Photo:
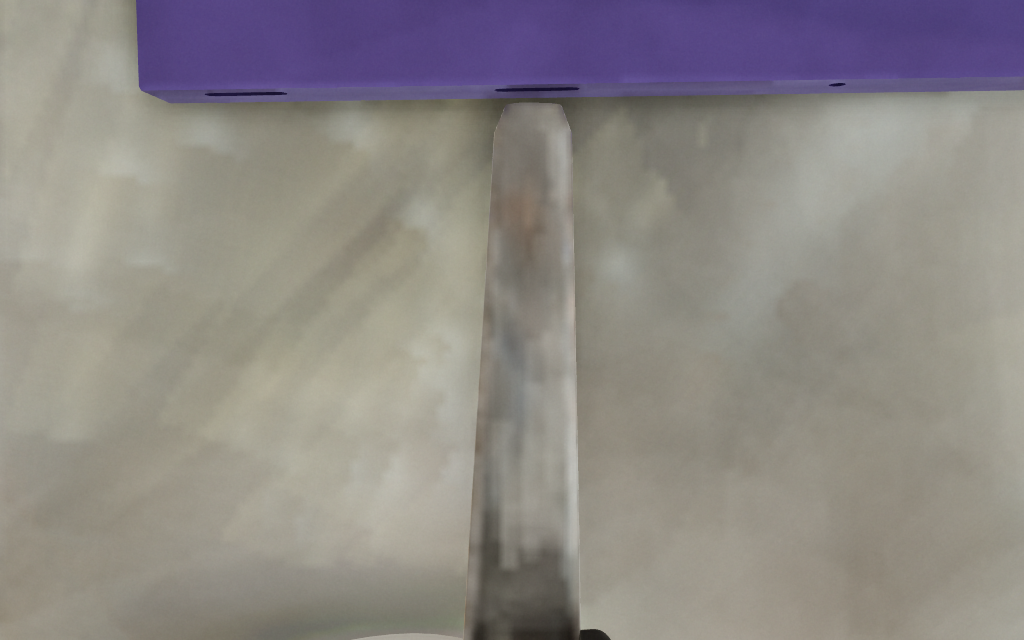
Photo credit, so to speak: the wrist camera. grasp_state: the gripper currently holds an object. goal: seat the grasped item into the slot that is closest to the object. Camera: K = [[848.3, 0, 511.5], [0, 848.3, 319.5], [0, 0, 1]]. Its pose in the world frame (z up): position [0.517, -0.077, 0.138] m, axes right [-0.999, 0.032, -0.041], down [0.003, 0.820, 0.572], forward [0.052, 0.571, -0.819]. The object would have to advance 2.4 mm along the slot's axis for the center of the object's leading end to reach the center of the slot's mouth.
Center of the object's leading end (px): (533, 104)
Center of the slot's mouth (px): (536, 89)
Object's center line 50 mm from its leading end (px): (525, 461)
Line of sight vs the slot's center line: 78°
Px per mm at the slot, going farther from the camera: 1.5
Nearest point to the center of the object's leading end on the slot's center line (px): (536, 106)
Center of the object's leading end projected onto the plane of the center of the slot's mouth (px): (533, 87)

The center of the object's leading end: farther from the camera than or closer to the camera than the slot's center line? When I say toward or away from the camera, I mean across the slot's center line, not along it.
Closer

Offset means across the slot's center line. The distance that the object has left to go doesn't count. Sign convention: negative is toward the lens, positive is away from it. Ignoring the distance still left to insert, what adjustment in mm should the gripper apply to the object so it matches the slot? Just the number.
2

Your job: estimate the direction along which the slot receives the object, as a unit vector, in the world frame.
[0.00, -0.85, -0.52]

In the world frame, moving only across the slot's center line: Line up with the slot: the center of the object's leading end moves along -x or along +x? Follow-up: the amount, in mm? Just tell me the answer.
0 mm

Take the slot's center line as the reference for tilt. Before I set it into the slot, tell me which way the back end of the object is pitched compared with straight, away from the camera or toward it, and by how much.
Toward the camera by 11°

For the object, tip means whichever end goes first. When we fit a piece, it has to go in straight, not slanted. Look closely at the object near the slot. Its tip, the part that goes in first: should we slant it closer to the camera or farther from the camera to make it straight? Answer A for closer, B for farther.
A

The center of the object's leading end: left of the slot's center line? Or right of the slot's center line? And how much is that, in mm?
0 mm

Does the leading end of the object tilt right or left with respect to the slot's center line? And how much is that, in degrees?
Right, 1°

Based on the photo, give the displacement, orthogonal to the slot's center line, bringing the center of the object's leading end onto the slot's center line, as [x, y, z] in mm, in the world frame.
[-0.4, 0.9, -1.4]
